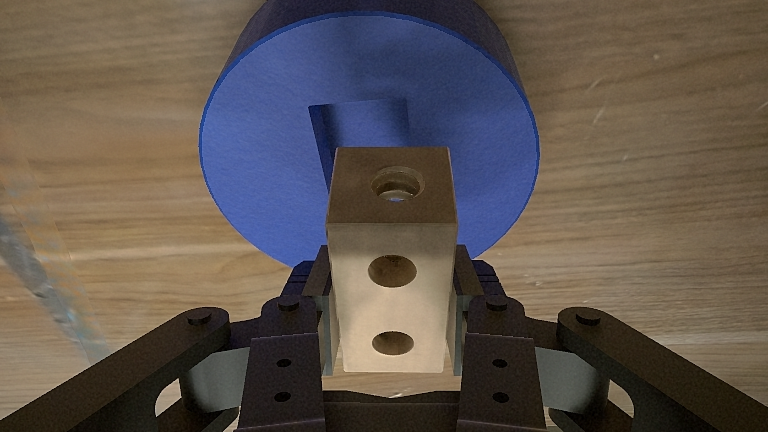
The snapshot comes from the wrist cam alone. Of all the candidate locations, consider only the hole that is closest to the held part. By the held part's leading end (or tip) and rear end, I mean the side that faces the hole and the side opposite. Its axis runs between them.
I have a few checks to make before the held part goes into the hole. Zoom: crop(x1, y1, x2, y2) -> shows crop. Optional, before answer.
crop(110, 22, 520, 432)
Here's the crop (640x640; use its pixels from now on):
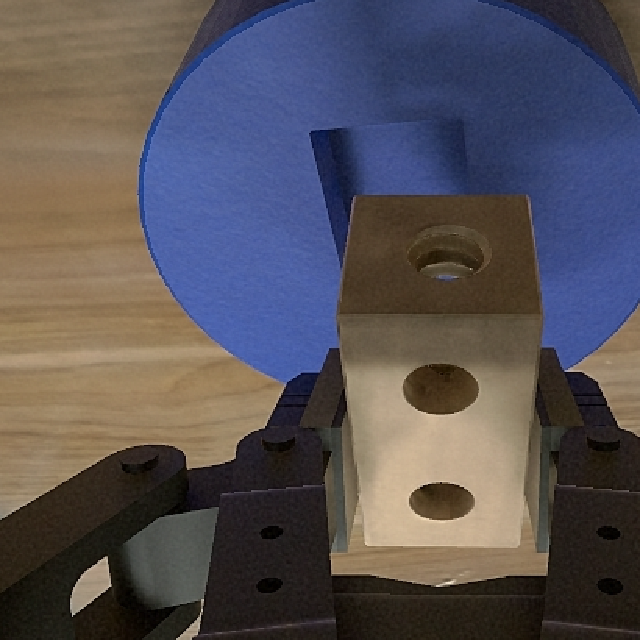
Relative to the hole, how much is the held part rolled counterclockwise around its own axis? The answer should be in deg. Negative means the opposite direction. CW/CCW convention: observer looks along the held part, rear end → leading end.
-5
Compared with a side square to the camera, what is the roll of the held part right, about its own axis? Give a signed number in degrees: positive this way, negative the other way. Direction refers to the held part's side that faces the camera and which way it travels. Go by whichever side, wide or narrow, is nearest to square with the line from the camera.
-1
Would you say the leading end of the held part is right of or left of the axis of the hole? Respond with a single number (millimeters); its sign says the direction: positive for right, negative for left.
+9
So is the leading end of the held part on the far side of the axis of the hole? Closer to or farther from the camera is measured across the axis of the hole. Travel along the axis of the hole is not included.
no
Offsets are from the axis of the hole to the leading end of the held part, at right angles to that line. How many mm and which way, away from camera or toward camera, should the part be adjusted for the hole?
10 mm away from the camera.
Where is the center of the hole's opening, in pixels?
(404, 243)
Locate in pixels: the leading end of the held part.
(442, 323)
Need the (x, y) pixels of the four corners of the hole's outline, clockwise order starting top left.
(308, 130), (462, 117), (482, 335), (358, 343)
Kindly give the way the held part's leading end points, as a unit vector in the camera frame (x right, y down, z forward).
[0.02, -0.68, 0.74]
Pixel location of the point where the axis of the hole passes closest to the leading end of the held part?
(397, 359)
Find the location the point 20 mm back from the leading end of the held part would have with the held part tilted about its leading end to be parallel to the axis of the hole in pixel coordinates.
(441, 403)
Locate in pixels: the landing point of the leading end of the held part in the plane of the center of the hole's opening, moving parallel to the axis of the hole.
(443, 208)
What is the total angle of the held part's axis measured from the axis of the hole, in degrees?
0
